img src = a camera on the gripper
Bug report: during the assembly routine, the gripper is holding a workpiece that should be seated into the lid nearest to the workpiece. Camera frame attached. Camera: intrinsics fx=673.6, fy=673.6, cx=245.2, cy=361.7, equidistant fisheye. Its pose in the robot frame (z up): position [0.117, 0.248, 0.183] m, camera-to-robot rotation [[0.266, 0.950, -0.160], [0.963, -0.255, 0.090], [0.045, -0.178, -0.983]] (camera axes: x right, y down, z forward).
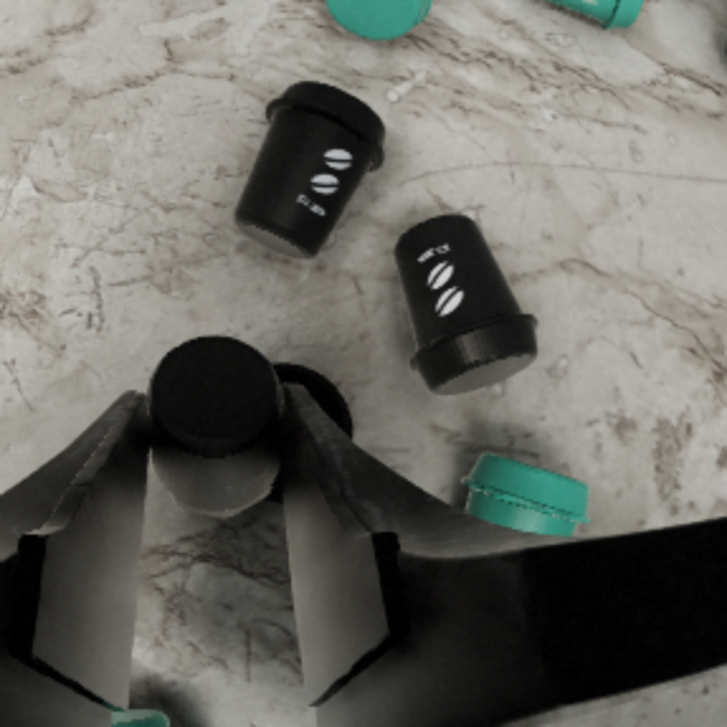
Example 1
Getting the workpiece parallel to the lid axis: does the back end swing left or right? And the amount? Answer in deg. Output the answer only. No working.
Right, 1°

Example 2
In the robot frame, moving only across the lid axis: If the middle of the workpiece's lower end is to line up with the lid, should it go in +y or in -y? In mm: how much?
+y, 18 mm

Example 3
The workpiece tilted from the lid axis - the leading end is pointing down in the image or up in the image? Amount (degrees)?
Down, 16°

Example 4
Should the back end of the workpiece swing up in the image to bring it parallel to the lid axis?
No

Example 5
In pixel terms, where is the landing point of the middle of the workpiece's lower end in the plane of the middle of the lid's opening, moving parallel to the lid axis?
(217, 458)

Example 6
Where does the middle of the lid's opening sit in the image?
(284, 432)

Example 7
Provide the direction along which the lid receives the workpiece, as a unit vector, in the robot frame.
[0.00, 0.00, -1.00]

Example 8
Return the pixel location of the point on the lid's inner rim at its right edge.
(346, 432)

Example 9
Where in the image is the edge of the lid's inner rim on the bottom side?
(284, 495)

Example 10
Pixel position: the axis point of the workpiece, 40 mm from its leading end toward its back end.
(214, 390)

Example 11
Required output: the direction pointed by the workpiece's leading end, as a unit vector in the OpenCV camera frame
[-0.02, 0.44, 0.90]

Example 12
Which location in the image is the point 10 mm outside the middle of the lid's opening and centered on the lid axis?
(288, 429)

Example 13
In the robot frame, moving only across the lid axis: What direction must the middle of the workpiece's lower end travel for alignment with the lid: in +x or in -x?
-x

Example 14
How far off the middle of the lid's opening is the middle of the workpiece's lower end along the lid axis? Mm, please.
Hard to tell from nearly end-on: probably 0 to 14 mm. A look from the side would help.

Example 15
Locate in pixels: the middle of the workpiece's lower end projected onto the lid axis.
(287, 429)

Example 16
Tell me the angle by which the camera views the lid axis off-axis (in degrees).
7°

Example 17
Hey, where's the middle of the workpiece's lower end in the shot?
(217, 457)

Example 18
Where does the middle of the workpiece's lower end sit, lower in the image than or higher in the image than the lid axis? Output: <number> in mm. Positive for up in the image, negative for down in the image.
-7

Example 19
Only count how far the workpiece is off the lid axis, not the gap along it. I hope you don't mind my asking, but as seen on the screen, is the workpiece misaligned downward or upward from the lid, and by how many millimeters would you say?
Downward, 7 mm

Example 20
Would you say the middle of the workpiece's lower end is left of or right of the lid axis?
Left
